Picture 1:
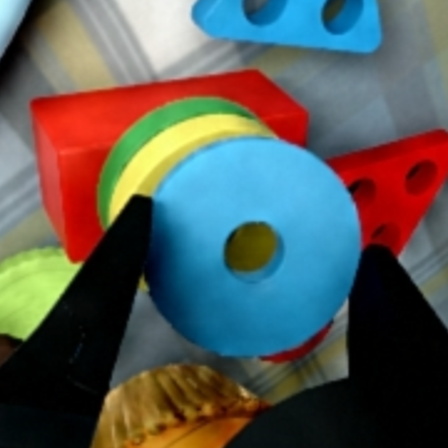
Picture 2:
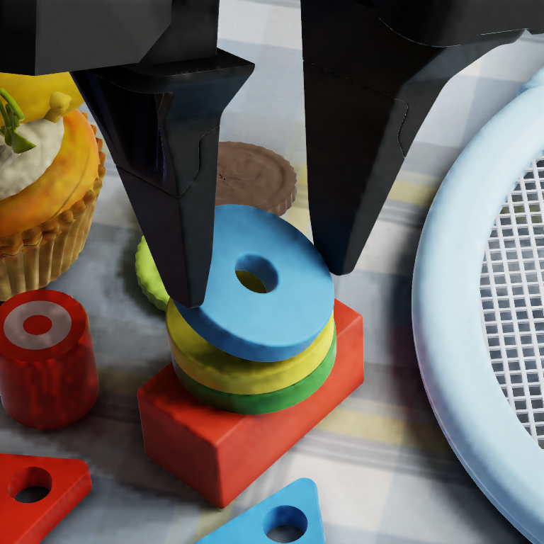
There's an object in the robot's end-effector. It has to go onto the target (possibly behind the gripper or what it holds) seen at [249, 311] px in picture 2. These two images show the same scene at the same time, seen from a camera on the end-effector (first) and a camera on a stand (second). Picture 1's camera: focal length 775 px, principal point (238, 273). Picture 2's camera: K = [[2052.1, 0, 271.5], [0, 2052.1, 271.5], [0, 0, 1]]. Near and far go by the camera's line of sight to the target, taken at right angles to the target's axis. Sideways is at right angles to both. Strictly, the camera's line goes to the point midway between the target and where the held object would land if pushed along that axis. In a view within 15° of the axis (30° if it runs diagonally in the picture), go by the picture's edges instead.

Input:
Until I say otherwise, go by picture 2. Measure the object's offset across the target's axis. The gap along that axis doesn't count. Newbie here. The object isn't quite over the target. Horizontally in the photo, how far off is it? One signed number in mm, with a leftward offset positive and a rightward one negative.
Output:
+0.7 mm
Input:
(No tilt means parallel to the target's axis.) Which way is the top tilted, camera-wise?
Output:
Toward the camera.
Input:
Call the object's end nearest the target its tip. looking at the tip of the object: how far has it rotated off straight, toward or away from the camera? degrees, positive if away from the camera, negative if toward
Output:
+6°
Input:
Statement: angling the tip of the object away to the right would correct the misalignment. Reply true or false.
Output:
true
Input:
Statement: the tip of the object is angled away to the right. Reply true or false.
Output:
false
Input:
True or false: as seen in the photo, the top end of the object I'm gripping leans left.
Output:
False
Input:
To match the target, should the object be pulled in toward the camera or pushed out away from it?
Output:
Pushed out
